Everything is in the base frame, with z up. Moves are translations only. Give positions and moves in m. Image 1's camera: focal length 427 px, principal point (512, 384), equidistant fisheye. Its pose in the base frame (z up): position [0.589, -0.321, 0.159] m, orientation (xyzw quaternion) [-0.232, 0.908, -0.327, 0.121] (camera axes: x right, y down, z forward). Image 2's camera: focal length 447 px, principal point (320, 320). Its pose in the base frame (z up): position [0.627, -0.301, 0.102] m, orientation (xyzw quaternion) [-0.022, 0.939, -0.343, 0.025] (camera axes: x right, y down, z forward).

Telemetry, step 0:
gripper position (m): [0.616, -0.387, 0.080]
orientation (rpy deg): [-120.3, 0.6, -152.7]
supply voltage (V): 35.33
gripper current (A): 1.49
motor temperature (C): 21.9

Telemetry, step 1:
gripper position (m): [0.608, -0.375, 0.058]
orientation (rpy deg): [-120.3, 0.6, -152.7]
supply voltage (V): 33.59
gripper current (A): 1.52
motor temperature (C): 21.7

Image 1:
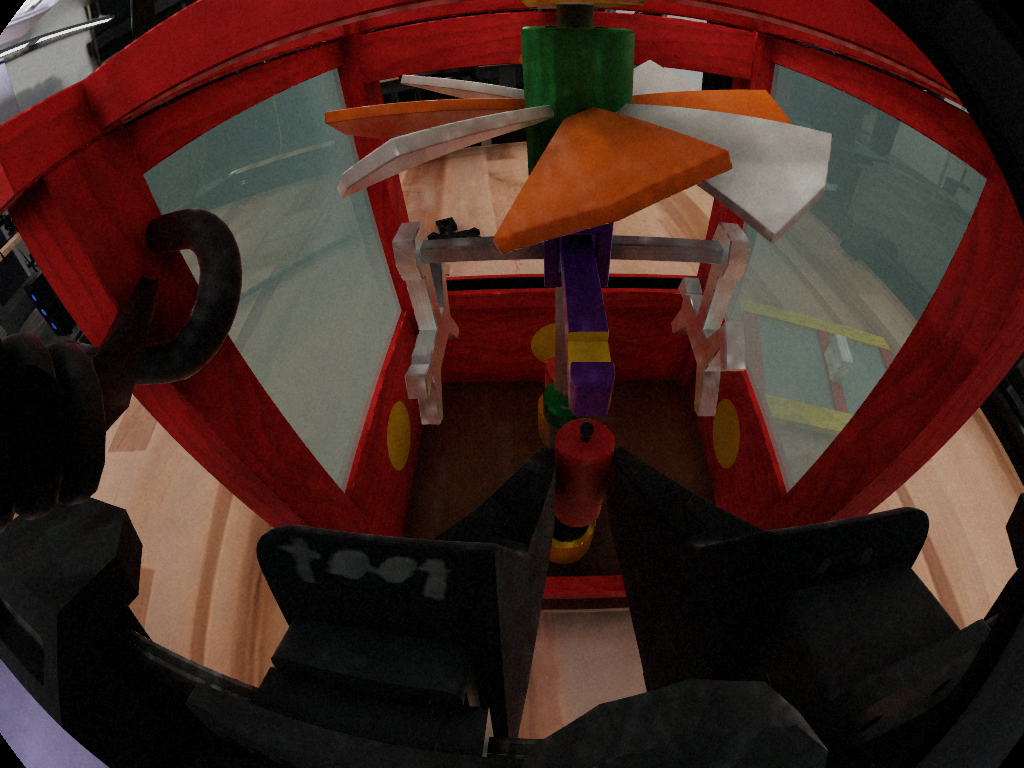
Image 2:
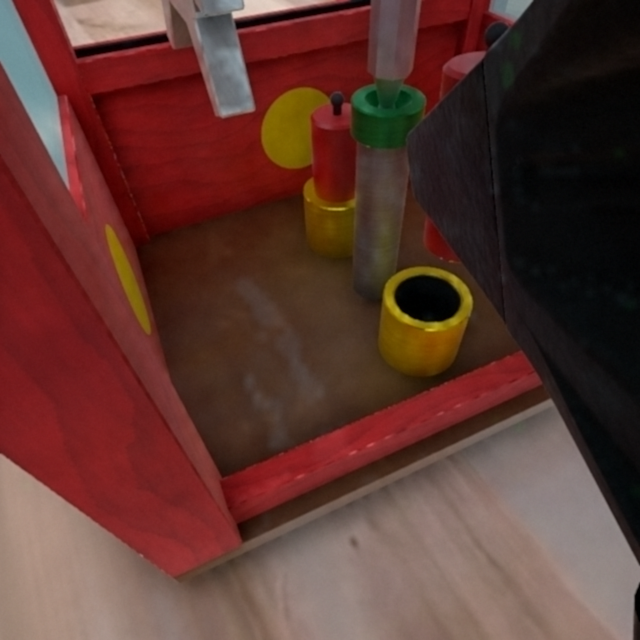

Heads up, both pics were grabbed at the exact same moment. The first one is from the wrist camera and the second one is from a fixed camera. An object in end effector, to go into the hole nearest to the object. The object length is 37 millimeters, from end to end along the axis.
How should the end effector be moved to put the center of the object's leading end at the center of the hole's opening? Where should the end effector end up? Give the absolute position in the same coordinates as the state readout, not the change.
[0.612, -0.377, 0.041]
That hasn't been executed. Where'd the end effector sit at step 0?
[0.616, -0.387, 0.080]
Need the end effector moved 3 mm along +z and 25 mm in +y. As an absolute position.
[0.608, -0.350, 0.061]
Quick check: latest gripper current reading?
1.52 A
